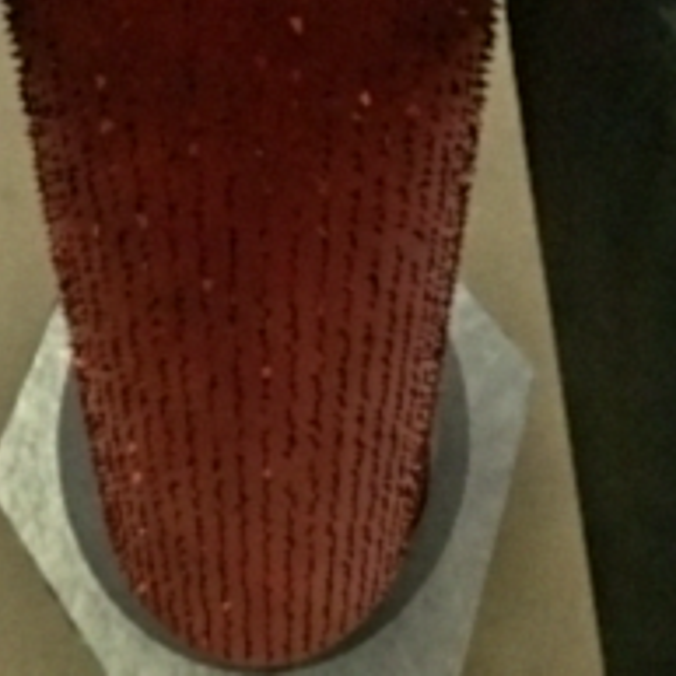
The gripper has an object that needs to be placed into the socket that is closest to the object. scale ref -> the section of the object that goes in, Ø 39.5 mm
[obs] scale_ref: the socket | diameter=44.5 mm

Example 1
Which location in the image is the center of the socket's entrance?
[264, 424]
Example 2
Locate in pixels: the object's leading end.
[261, 487]
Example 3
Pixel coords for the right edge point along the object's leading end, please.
[413, 488]
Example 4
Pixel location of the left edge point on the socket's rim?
[90, 424]
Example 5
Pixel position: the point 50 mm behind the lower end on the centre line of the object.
[259, 339]
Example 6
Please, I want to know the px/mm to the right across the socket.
7.8
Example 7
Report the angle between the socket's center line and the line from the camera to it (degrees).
11 degrees
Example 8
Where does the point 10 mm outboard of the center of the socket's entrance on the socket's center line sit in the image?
[263, 407]
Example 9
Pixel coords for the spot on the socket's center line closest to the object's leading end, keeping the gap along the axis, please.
[263, 418]
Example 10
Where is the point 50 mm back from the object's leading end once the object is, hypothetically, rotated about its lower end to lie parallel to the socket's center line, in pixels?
[255, 397]
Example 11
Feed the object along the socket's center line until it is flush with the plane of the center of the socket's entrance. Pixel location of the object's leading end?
[261, 492]
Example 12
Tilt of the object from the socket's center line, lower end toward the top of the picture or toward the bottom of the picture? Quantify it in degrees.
Down, 6 degrees
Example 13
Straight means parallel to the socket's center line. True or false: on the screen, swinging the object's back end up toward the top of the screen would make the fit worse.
True
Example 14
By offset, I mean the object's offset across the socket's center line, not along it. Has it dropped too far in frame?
Yes
